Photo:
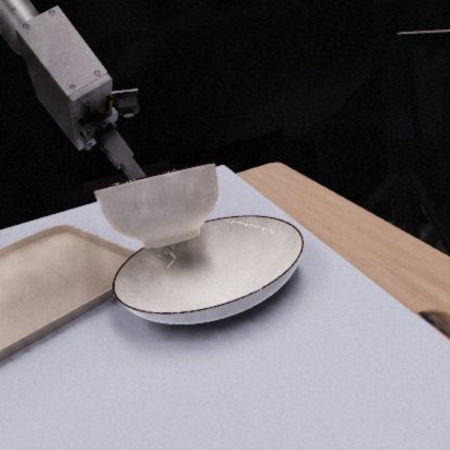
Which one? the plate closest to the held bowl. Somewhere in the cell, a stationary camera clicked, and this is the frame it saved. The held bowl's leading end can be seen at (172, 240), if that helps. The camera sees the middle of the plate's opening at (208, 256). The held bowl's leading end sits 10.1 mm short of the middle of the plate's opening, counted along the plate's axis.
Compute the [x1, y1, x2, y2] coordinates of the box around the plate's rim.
[114, 215, 301, 311]

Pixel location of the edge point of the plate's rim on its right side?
(296, 229)

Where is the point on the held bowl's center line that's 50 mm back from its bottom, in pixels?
(159, 191)

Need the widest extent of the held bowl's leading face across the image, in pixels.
57 px

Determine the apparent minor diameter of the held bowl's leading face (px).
6 px

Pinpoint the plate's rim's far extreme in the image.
(195, 223)

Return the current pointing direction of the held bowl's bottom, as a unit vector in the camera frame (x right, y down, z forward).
[0.23, 0.96, 0.16]

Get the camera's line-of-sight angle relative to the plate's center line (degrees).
65 deg

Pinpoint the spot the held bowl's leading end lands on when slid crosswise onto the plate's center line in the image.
(205, 246)

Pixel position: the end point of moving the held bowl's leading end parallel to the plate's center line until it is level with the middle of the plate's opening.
(175, 249)

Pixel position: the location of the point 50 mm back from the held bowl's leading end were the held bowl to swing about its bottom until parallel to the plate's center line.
(158, 193)

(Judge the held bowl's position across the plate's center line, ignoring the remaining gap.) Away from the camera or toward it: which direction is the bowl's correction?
Toward the camera.

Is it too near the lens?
No

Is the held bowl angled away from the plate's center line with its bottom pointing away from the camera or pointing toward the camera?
toward

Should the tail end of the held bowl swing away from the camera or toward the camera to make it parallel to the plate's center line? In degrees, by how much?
toward, 16 deg
